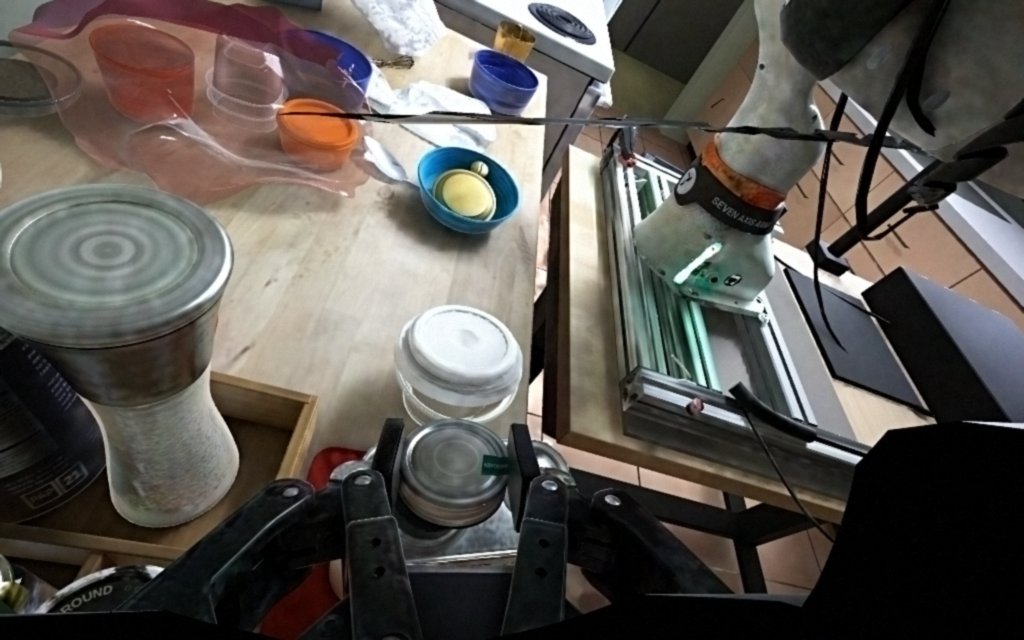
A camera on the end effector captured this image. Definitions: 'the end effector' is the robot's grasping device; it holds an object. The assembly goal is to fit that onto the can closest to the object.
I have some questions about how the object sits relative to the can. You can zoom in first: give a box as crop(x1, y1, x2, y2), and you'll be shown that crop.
crop(310, 370, 570, 630)
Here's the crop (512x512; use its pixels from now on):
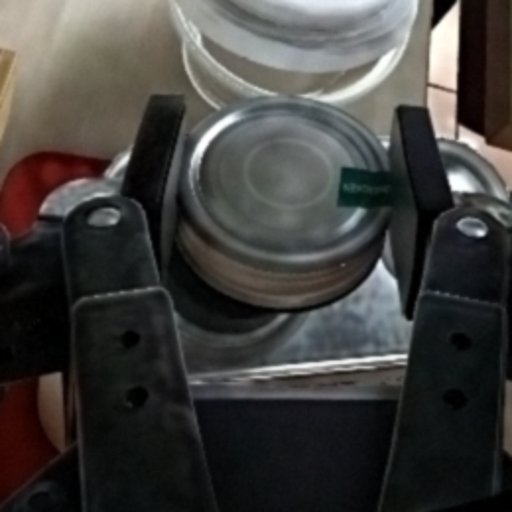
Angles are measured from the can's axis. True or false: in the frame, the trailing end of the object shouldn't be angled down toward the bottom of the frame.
False
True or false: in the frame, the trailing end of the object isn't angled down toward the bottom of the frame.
True
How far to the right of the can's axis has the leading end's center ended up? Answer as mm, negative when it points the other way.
-2.1
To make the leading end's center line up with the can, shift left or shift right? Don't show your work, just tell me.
right
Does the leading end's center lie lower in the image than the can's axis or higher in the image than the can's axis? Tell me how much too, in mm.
10.6 mm lower
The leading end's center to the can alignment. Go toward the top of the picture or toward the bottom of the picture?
up
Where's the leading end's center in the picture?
[280, 216]
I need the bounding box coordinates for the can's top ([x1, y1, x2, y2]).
[160, 158, 317, 319]
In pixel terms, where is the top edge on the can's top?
[249, 158]
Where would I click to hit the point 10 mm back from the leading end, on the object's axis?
[287, 182]
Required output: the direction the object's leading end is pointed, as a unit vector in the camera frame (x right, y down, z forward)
[-0.19, 0.84, 0.50]
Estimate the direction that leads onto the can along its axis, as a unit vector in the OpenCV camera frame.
[-0.39, 0.59, 0.70]
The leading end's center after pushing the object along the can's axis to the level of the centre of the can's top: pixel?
[227, 279]
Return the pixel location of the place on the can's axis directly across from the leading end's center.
[294, 168]
